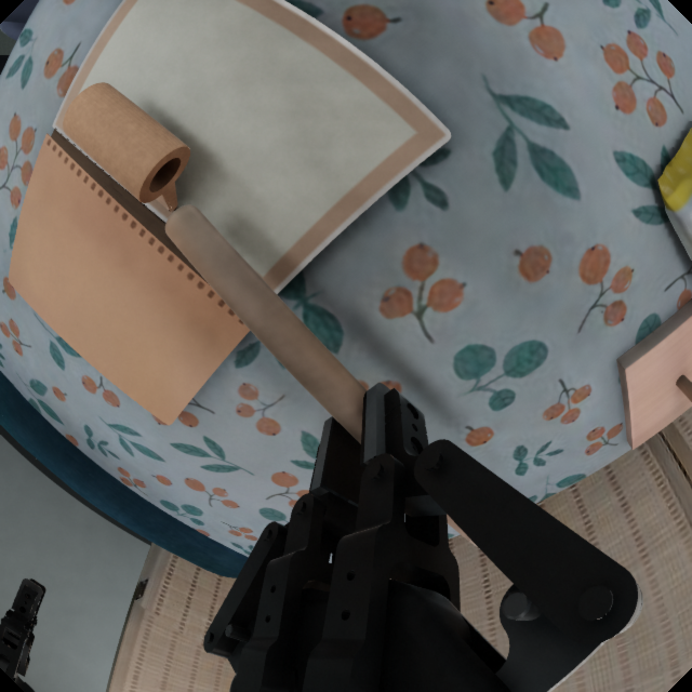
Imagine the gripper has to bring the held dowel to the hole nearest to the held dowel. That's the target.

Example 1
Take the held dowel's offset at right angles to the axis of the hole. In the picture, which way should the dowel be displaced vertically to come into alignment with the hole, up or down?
Up
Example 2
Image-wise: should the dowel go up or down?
Up
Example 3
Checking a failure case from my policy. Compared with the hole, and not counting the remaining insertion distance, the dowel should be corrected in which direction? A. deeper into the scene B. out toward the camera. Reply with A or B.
A
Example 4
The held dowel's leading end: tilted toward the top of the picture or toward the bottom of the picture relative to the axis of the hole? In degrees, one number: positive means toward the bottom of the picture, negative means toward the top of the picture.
-6
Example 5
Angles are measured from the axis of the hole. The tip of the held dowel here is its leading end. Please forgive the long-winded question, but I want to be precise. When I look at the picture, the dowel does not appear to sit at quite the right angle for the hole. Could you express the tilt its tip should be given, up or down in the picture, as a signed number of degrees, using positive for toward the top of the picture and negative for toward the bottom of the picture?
-6°
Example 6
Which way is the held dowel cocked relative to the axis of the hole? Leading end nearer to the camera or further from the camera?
Further
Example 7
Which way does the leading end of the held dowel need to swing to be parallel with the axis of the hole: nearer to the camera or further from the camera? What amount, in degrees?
15° nearer
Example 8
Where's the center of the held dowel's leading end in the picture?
[176, 215]
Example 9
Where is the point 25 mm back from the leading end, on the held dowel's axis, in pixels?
[211, 255]
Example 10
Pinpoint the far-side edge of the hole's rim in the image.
[170, 180]
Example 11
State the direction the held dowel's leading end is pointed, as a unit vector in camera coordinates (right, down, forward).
[-0.68, -0.73, -0.10]
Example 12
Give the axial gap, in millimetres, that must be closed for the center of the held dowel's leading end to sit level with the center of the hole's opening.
19 mm
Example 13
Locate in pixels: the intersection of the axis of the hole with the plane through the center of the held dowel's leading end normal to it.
[194, 199]
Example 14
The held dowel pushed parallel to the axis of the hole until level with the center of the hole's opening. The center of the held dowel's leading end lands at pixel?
[147, 189]
